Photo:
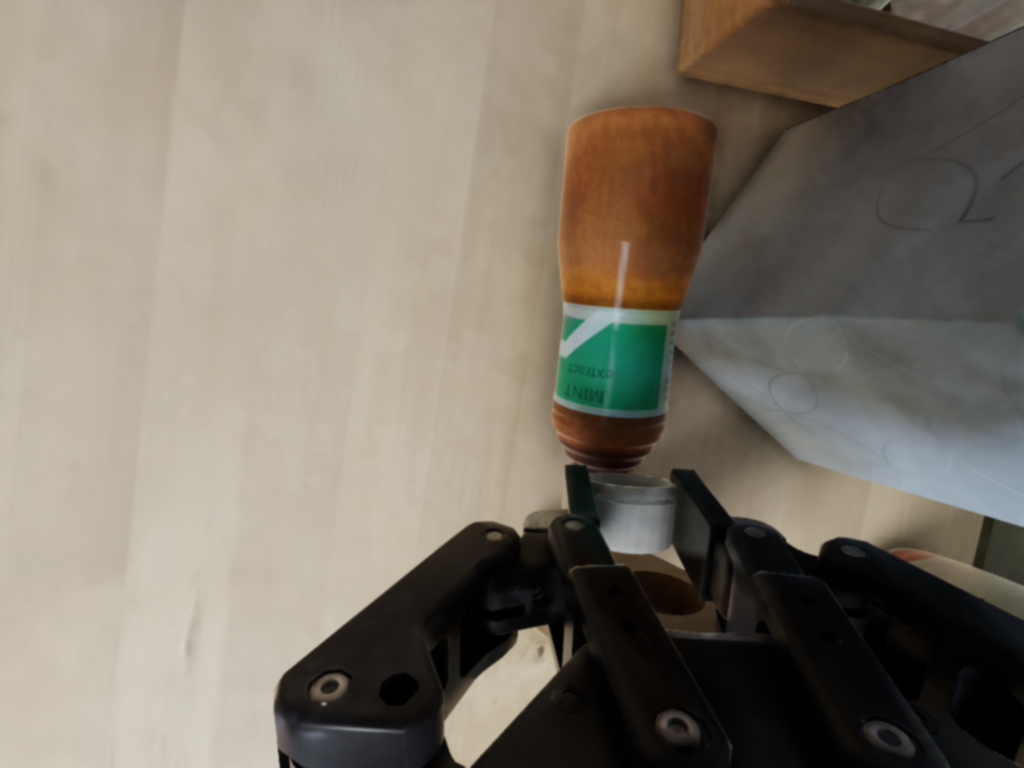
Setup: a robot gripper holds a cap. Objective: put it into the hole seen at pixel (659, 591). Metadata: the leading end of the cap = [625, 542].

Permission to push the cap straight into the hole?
No. Tilt the cap's rear end 4° right and 7° to the near side, pivoting on its leading end. Move the cap 12.5 mm right and 19.9 mm to the far side. Then push it straight in.
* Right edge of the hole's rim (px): [705, 600]
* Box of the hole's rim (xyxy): [615, 570, 705, 615]
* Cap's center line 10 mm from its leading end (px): [626, 510]
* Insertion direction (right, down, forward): [-0.08, 0.99, 0.10]
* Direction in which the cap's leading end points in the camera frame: [-0.05, 1.00, -0.03]
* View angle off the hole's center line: 65°
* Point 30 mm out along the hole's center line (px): [669, 507]
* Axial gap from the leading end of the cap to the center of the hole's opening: 22.7 mm
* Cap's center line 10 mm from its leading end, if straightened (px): [628, 511]
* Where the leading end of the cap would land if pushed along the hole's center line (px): [617, 611]
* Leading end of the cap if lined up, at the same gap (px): [666, 528]
